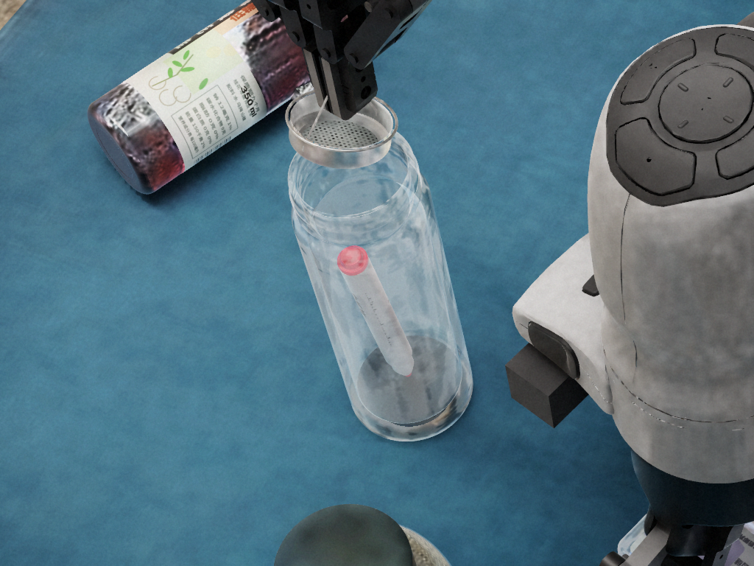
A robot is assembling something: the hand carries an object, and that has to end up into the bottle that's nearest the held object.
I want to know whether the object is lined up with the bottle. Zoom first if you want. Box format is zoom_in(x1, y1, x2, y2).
zoom_in(220, 60, 430, 270)
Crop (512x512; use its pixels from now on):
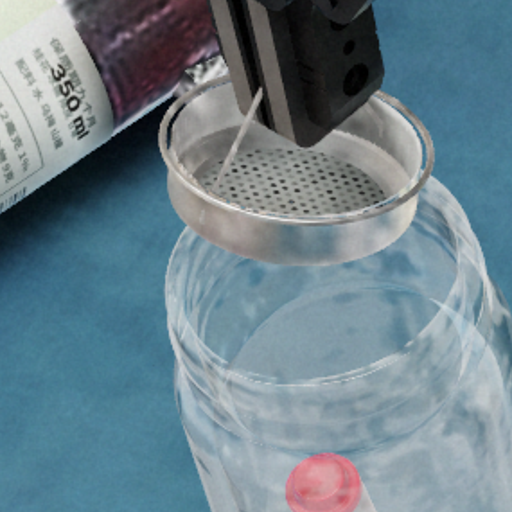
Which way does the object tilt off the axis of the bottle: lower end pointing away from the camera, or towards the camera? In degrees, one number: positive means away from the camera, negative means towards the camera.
-11
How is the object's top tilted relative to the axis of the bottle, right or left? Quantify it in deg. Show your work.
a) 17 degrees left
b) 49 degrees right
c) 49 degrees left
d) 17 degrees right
Lower end at x=291, y=203
10 mm back along its center line: x=295, y=159
If it were straight, that would be at x=281, y=168
The difference has a component of 16.1 px right
At about 5.42 px/mm, that's 16.1 / 5.42 = 3.0 mm
Its top leans asin(3.0 / 10) = 17° that way, so its lower end points left
=> d
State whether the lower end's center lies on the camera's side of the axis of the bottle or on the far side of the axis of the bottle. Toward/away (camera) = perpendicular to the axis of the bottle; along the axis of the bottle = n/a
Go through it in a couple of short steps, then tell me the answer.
Lower end at x=291, y=203, bottle at x=318, y=266
Gap along the axis ≈ 13.7 mm
Pushed straight in, it lands at x=304, y=251
Its miss has a component of 18.1 px away from the camera
Scale that way ≈ 3.96 px/mm
Offset = 18.1 / 3.96 = 4.6 mm
=> far side
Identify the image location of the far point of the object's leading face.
x=266, y=138
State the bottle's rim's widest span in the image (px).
283
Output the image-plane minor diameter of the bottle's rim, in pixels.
211
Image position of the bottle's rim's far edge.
x=289, y=165
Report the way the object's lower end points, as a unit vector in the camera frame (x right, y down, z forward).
[-0.09, 0.78, 0.62]
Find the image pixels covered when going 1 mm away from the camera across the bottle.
4.0
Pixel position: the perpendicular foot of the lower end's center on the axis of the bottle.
x=304, y=218
